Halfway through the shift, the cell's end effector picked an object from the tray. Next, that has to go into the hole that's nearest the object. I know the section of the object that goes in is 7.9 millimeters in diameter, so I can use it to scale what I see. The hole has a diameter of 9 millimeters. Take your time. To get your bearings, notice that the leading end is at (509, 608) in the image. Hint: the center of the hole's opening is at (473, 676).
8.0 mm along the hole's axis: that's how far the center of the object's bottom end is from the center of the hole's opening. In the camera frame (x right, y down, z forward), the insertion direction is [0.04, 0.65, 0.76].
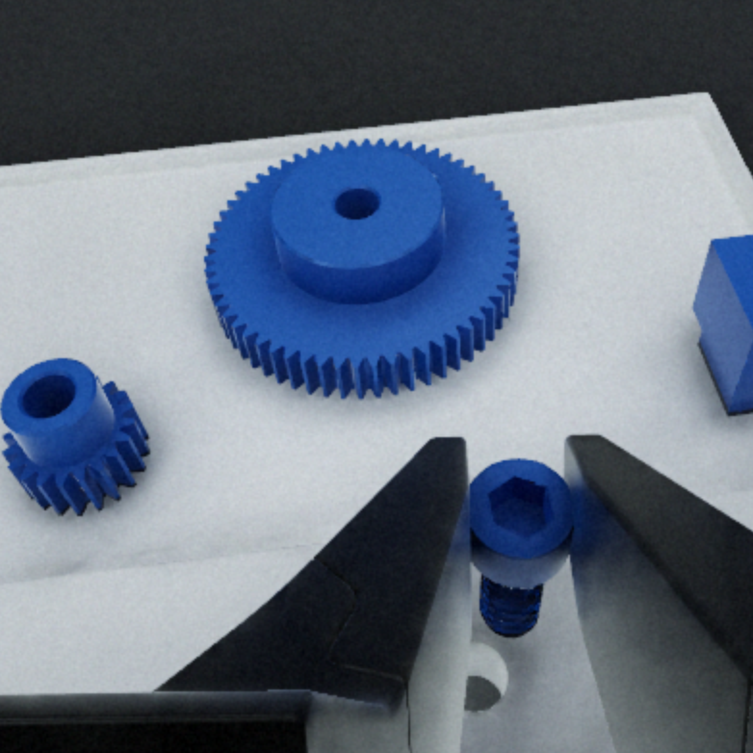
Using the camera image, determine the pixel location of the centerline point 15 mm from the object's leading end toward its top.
(514, 557)
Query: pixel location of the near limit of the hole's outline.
(472, 711)
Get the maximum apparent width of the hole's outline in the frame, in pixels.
69
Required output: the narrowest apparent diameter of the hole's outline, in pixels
66
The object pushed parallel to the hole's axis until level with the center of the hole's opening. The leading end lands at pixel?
(507, 630)
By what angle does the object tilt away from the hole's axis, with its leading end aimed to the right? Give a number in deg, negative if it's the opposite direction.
-1
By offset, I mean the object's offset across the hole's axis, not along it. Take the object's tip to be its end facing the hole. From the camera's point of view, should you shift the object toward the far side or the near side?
The near side
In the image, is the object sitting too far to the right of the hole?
Yes
